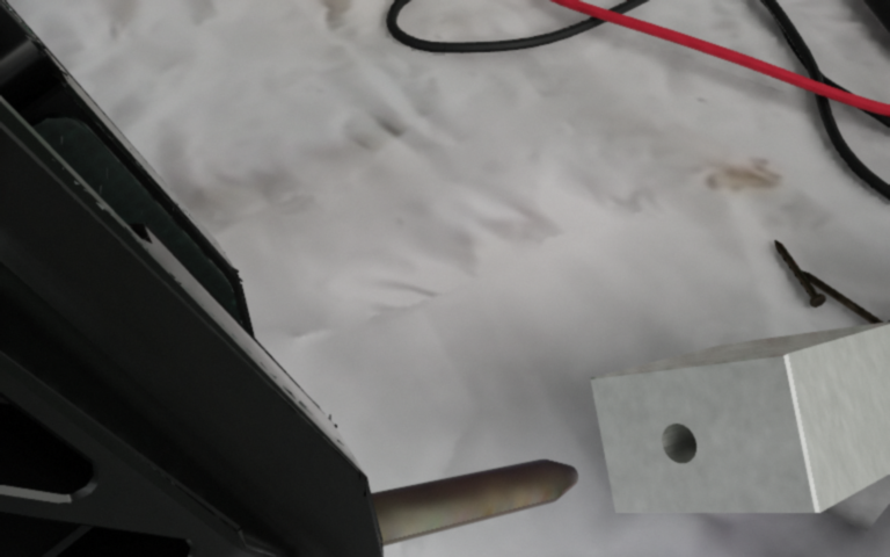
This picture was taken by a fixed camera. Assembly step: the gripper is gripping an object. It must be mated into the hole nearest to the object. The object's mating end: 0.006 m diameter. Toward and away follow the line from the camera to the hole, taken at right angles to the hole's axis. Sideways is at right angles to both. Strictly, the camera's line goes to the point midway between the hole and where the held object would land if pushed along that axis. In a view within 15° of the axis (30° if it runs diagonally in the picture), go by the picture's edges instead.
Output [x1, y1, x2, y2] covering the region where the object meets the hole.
[320, 137, 740, 557]
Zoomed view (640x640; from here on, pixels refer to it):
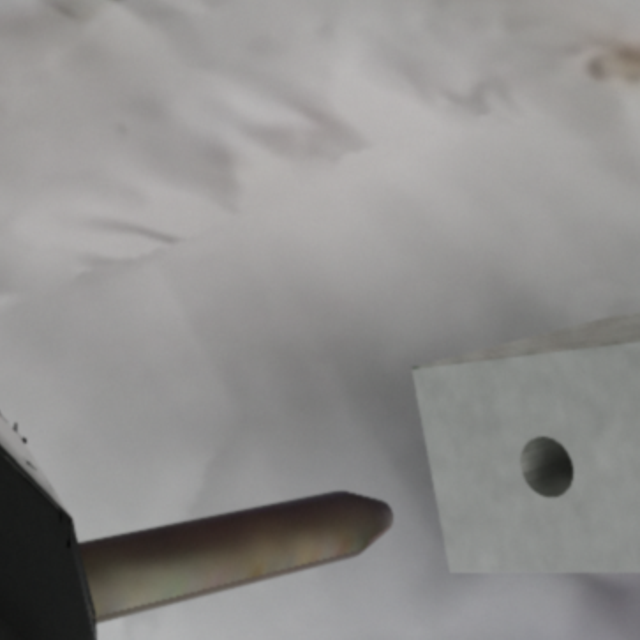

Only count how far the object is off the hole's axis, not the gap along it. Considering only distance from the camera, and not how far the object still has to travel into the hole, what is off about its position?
It is too close to the camera

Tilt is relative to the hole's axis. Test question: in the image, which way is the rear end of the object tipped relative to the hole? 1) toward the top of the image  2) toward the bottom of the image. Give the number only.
1

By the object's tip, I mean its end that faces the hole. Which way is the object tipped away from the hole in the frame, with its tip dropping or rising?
dropping

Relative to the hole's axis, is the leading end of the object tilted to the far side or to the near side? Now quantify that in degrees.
far side, 5°

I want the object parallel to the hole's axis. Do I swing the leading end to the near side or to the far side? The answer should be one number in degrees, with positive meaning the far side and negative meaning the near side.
-5

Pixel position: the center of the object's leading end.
(379, 516)

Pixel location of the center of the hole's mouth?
(546, 467)

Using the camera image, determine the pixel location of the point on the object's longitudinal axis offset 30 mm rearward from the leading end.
(154, 567)

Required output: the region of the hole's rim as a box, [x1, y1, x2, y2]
[520, 436, 573, 497]

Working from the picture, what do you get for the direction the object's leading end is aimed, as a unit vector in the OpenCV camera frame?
[0.68, 0.02, 0.74]

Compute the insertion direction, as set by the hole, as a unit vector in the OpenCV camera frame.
[0.71, -0.08, 0.70]

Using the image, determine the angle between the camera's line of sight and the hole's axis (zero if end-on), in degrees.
35°

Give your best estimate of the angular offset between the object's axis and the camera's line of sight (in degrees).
37°

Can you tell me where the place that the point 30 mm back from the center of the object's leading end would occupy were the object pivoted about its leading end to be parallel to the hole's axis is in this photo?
(141, 601)

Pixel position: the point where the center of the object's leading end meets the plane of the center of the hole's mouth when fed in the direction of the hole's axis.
(569, 448)

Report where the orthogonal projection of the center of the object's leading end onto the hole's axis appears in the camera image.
(356, 537)

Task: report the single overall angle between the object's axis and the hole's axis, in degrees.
6°
